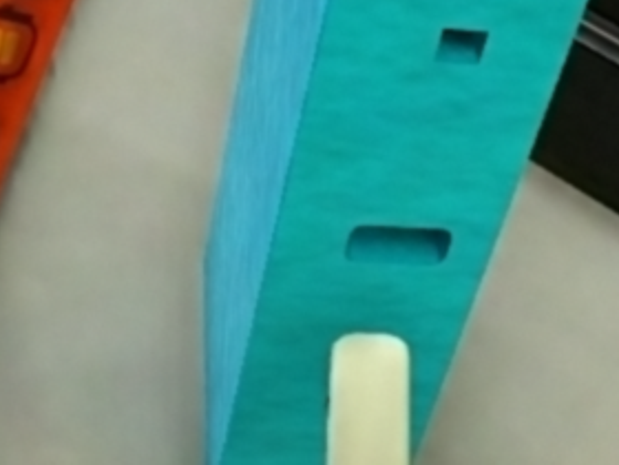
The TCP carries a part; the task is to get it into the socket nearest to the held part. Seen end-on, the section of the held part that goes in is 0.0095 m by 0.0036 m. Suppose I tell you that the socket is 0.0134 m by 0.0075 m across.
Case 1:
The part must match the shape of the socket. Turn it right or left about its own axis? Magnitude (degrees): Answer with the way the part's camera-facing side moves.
Right, 9.8°
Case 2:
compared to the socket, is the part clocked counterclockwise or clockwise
counterclockwise
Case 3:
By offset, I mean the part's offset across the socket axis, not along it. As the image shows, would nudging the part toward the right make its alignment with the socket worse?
No
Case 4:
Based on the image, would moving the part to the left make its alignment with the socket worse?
Yes
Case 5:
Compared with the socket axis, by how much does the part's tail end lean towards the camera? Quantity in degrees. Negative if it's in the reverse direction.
-1.9
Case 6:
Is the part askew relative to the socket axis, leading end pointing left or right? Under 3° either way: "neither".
Right
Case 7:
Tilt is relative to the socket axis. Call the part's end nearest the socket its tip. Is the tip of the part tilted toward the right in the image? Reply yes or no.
yes
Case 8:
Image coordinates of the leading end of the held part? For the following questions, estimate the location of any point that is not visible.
x=370, y=338
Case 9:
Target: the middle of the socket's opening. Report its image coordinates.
x=398, y=245
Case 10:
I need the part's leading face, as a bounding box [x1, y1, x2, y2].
[333, 329, 407, 346]
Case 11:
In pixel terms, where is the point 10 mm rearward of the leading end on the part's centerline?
x=369, y=413
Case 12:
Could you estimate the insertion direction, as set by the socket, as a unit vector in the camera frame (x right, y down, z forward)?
[-0.09, -0.65, 0.76]
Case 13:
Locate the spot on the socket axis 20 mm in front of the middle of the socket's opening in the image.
x=415, y=382
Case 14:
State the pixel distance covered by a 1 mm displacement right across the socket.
7.9
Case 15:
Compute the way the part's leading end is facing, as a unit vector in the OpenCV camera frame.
[0.02, -0.68, 0.73]
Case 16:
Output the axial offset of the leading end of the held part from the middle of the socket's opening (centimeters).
1.29 cm
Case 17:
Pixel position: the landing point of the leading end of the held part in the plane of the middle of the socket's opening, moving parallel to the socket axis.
x=361, y=252
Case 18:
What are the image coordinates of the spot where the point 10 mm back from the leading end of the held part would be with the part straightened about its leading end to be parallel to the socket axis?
x=378, y=411
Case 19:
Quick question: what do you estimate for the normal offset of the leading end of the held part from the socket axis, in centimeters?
0.47 cm
